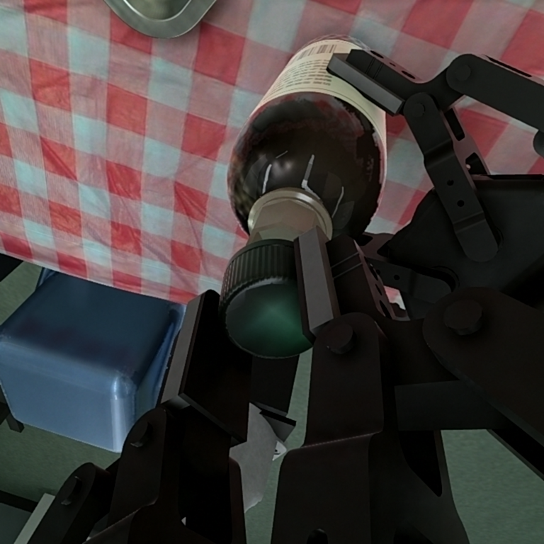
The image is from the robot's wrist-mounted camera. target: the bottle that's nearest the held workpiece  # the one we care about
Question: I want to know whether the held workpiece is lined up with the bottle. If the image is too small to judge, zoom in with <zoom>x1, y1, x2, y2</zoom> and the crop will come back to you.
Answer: <zoom>170, 160, 360, 350</zoom>
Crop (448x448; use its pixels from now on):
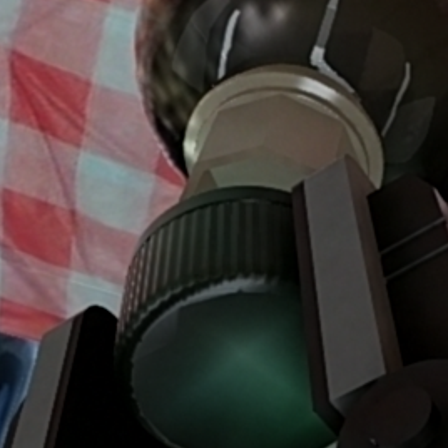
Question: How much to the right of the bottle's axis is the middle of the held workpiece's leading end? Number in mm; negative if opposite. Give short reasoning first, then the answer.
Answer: Leading end at [246, 287], bottle at [261, 224]
Gap along the axis ≈ 11.6 mm
Pushed straight on, it lands at [264, 231]
Its miss has a component of 4.5 px right
Scale that way ≈ 7.56 px/mm
Offset = 4.5 / 7.56 = 0.6 mm
So: 0.6
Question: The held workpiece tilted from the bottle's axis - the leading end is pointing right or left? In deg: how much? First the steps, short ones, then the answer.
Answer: Leading end at [246, 287]
10 mm back along its center line: [246, 339]
If it were straight, that would be at [229, 342]
The difference has a component of 15.5 px right
At about 8.67 px/mm, that's 15.5 / 8.67 = 1.8 mm
Its back end leans asin(1.8 / 10) = 10° that way, so its leading end points left
So: left, 10°
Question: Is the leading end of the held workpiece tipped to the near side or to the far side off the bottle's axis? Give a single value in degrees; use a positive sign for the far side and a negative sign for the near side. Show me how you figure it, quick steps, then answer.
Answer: Leading end at [246, 287]
10 mm back along its center line: [246, 339]
If it were straight, that would be at [229, 342]
The difference has a component of 6.7 px to the near side
At about 6.16 px/mm, that's 6.7 / 6.16 = 1.1 mm
Its back end leans asin(1.1 / 10) = 6° that way, so its leading end points to the far side
So: 6
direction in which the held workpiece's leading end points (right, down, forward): [0.01, -0.58, 0.82]
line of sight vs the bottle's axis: 38°
